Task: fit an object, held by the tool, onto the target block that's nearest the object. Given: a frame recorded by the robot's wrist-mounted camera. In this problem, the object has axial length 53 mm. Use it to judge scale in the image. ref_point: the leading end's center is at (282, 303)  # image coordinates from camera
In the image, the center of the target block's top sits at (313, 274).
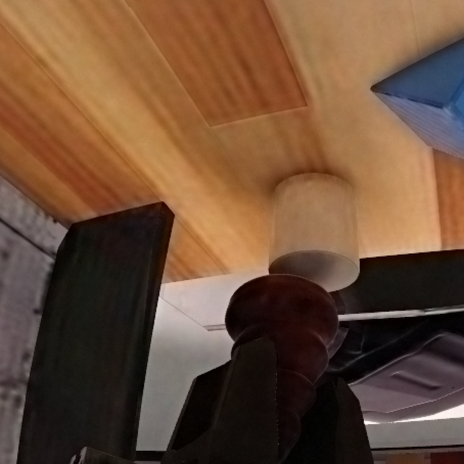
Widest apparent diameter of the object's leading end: 99 px
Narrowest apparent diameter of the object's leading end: 61 px
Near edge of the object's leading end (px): (282, 269)
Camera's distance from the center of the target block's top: 16.2 cm
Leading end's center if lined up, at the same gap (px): (313, 304)
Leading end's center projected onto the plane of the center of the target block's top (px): (283, 272)

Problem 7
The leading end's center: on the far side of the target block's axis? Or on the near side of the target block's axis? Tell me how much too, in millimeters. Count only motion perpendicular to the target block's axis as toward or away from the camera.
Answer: 1 mm to the near side

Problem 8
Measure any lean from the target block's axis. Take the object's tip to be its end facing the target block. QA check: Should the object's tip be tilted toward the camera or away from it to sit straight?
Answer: The tip should be tilted 14° toward the camera.

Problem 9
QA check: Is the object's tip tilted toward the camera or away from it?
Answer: The tip is tilted 14° away from the camera.
